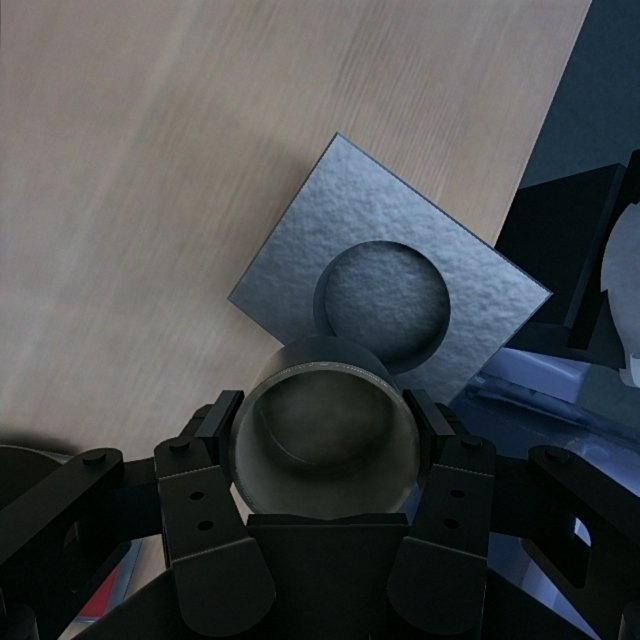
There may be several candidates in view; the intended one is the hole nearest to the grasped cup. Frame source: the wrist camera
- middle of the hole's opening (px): [379, 310]
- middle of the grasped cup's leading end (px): [323, 406]
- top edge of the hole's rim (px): [380, 240]
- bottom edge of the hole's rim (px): [377, 375]
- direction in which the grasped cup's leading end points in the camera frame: [0.00, -0.18, 0.98]

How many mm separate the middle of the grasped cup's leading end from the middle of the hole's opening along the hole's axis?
Can't tell exactly from nearly end-on: roughly 29 to 48 mm. A side view would help.
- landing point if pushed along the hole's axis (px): [340, 379]
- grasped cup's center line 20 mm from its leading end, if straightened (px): [308, 429]

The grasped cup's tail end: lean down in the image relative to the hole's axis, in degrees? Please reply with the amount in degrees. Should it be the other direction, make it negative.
-1

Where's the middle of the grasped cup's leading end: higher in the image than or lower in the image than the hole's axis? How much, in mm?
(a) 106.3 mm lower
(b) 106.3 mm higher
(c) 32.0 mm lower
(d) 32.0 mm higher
c
